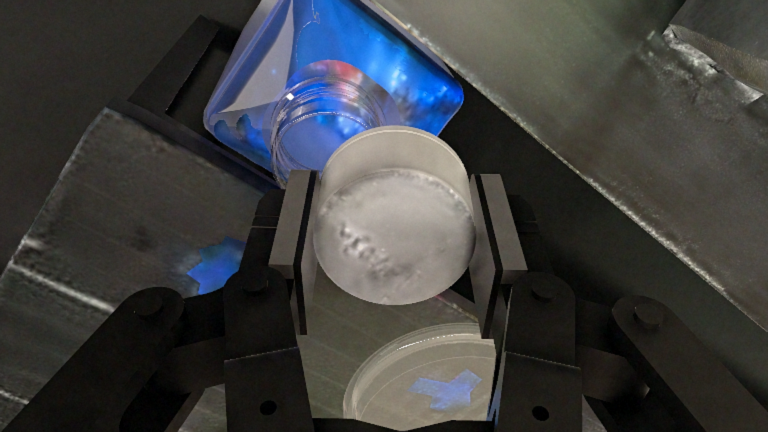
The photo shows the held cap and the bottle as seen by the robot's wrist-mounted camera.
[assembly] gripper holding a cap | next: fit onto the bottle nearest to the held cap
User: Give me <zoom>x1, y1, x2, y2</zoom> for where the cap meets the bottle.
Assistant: <zoom>180, 0, 600, 420</zoom>
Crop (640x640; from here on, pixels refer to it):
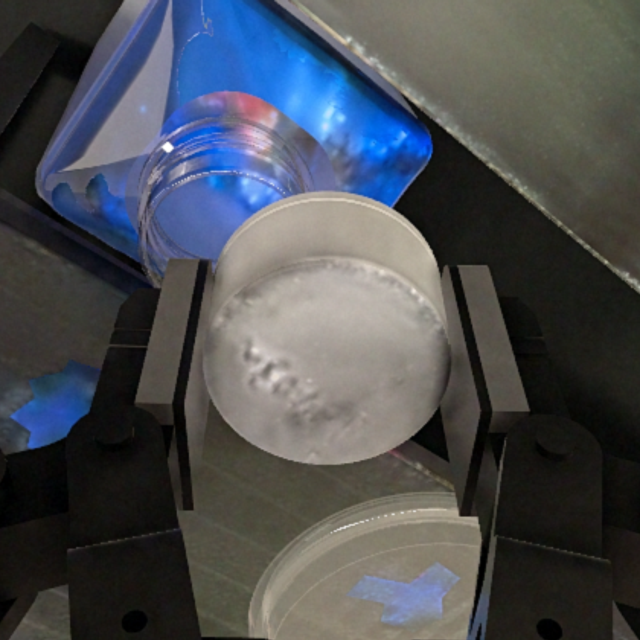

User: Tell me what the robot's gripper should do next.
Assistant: Swing the cap's tail end 6 degrees to the right, pivoting on its leading end. Shift the cap 17.0 mm to the left and 3.4 mm nearer to the camera. Then guide it straight on.
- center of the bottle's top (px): (226, 250)
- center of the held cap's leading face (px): (326, 297)
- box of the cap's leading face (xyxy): [211, 190, 440, 391]
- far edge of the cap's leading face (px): (335, 391)
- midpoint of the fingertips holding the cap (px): (326, 324)
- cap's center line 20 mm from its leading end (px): (326, 359)
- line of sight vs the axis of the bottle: 25 degrees
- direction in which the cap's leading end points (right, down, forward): [0.01, -0.52, 0.86]
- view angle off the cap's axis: 29 degrees
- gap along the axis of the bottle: 17.7 mm
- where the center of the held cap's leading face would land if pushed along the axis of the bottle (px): (316, 254)
